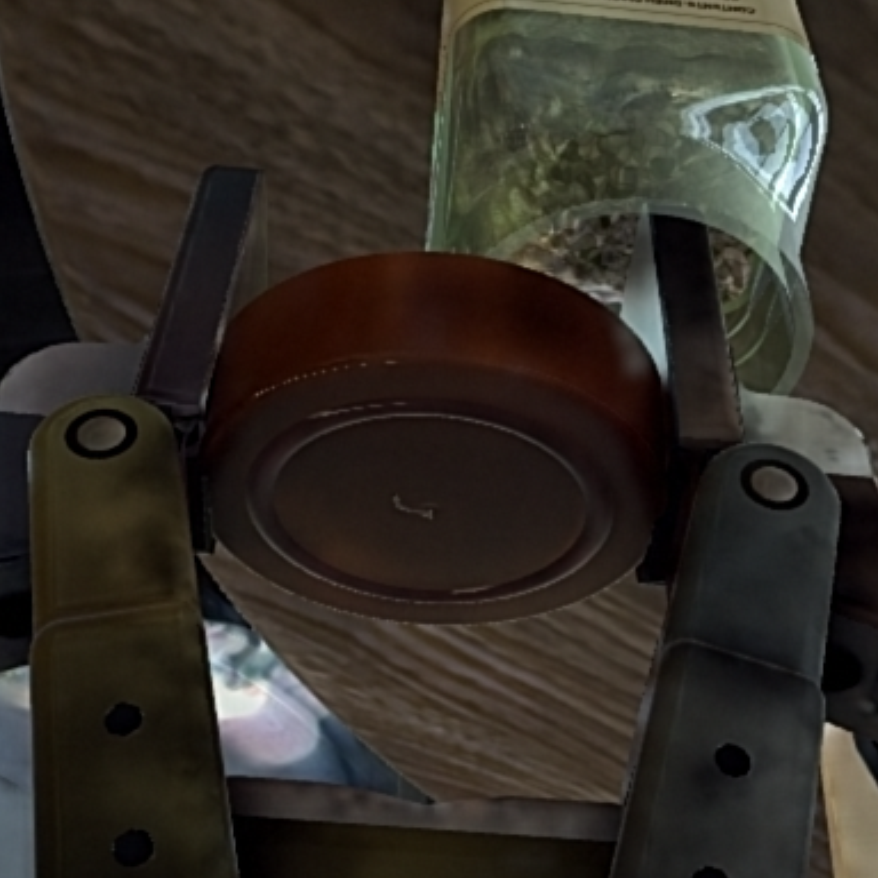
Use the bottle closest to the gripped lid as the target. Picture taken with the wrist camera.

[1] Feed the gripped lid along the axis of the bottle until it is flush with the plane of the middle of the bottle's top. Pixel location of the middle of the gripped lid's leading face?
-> [440, 333]

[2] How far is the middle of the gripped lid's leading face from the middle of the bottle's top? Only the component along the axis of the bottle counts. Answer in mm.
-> 10.5 mm

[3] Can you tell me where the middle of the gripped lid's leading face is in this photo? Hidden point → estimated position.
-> [436, 405]

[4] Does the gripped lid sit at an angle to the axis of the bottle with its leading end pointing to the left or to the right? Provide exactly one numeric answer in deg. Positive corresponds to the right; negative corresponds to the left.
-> 1

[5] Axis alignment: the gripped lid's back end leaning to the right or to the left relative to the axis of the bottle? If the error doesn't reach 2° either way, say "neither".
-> neither

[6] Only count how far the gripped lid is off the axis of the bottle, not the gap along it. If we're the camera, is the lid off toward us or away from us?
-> toward us

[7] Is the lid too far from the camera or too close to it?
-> Too close to the camera, by 1.9 mm.

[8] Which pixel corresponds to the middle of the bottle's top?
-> [628, 343]

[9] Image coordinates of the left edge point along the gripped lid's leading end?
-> [209, 406]

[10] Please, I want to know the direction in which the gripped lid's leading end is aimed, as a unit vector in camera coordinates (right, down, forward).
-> [0.03, -0.72, 0.70]

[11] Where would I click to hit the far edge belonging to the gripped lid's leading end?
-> [449, 530]

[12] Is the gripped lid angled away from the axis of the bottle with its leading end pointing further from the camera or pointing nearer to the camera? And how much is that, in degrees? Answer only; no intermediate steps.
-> Nearer, 8°

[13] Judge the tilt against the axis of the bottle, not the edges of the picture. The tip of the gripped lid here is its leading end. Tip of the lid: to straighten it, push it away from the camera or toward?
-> Away
